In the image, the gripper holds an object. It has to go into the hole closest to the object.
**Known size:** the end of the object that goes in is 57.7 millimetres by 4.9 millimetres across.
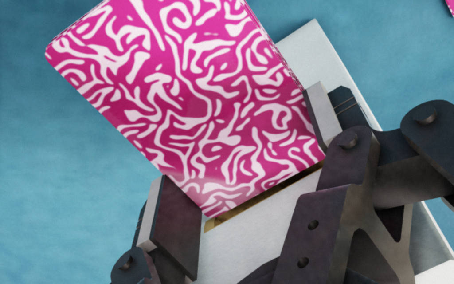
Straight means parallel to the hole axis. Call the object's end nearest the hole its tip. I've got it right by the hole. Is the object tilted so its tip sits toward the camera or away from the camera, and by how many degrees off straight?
Tip away from the camera, 4°
